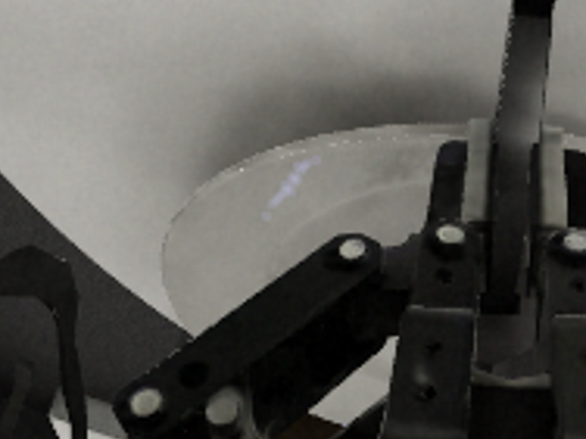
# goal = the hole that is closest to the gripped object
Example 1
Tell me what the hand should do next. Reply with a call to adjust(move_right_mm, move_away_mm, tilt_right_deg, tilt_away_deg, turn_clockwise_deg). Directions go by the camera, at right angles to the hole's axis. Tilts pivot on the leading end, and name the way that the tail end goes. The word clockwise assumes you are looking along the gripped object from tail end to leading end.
adjust(0.0, 0.6, 1, 0, 0)
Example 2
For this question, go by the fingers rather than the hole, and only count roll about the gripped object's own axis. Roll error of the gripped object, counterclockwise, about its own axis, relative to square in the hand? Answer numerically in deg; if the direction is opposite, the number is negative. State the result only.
2
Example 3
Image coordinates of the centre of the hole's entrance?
(493, 303)
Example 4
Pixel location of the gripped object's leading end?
(493, 301)
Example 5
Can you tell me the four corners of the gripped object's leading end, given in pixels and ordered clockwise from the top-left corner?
(475, 296), (512, 297), (512, 306), (475, 305)
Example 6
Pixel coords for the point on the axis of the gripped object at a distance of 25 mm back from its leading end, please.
(499, 256)
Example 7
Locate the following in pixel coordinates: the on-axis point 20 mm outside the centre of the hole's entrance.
(499, 269)
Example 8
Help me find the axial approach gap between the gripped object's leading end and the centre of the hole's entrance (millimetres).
2.1
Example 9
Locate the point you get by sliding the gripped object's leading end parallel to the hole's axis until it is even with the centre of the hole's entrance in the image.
(493, 304)
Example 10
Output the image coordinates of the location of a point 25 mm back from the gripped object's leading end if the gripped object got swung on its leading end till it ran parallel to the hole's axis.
(501, 257)
